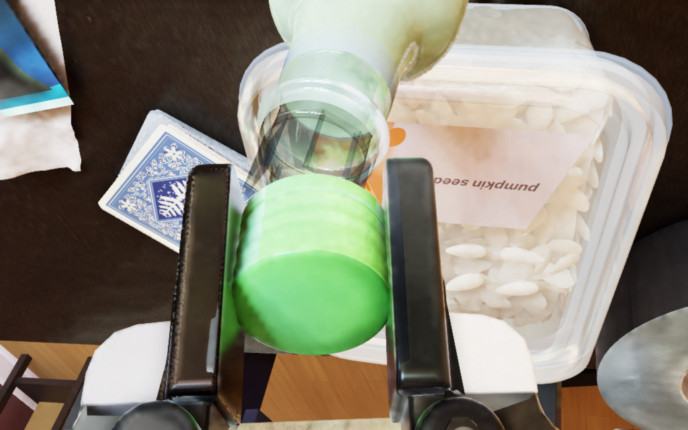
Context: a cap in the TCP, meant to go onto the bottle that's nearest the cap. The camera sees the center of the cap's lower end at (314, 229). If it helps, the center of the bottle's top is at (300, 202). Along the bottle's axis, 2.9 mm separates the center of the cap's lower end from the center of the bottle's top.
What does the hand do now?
Tilt the cap's back end 9° left and 10° away from the camera, pivoting on its leading end. Shift the cap 3.8 mm left and 2.4 mm toward the camera. Then slide it straight on.
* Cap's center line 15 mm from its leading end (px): (311, 295)
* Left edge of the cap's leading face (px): (241, 215)
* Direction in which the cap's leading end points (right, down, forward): [0.00, -0.67, 0.74]
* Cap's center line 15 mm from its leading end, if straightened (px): (293, 300)
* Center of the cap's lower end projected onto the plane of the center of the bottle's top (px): (318, 217)
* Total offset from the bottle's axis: 4.5 mm
